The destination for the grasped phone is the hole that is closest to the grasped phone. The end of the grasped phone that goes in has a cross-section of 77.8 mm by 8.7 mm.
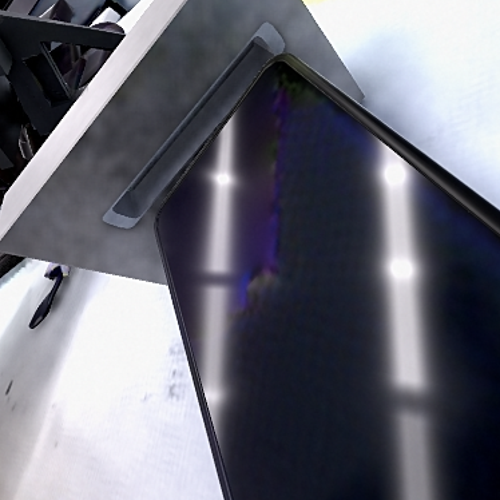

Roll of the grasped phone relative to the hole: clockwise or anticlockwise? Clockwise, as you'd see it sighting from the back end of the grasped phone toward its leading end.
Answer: Anticlockwise
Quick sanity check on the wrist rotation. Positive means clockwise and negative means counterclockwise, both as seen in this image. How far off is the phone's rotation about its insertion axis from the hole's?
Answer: -6.0°
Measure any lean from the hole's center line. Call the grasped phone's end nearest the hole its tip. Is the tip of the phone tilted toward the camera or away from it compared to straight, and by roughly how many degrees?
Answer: Toward the camera, 4.0°
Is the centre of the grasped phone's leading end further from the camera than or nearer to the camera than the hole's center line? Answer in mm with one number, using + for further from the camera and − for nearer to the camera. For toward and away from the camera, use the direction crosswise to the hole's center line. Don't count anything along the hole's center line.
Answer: 5.0
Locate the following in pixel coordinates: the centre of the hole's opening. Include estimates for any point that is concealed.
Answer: [192, 134]
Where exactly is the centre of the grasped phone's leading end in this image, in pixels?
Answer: [217, 142]
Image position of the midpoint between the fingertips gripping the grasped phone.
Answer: [433, 496]
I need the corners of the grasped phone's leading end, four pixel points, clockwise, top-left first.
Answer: [270, 52], [287, 68], [174, 215], [154, 210]
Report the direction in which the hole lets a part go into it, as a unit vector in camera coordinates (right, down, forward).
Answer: [-0.48, -0.57, 0.67]
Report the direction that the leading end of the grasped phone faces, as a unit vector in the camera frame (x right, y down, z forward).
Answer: [-0.47, -0.63, 0.62]
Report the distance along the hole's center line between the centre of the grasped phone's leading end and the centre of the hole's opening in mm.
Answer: 4.2 mm
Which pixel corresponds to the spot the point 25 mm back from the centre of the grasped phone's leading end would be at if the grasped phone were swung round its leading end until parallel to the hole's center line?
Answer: [242, 181]
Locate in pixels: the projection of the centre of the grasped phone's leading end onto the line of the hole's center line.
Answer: [195, 139]
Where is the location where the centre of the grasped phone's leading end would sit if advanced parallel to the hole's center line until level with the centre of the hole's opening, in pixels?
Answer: [213, 137]
